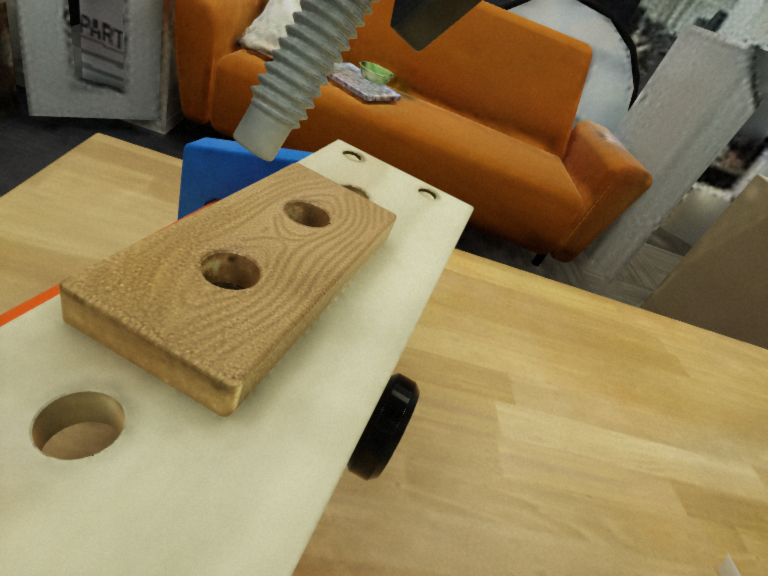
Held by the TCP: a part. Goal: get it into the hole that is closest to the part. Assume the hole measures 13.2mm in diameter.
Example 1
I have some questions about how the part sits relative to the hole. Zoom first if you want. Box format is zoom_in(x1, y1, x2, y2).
zoom_in(100, 0, 490, 390)
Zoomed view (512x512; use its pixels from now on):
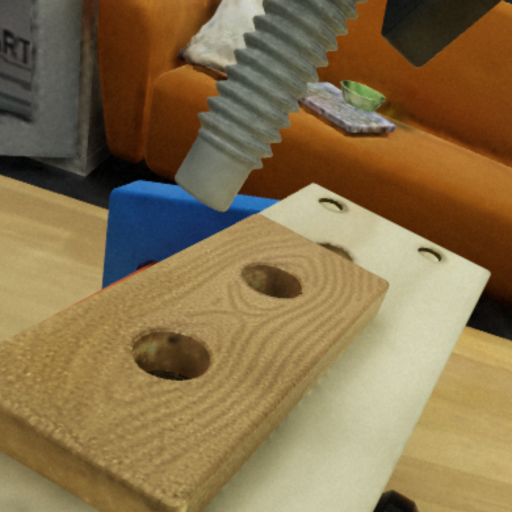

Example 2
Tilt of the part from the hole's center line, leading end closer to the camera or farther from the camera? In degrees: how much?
17° closer

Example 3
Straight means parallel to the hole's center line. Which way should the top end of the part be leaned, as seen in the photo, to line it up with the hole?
Left

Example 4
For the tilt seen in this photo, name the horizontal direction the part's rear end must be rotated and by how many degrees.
Left, 19°
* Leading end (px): (199, 196)
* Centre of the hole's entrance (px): (172, 353)
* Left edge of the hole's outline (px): (132, 346)
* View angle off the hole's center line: 51°
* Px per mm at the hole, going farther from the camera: 3.6
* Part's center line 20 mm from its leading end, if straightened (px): (226, 52)
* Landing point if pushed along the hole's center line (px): (170, 351)
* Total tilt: 25°
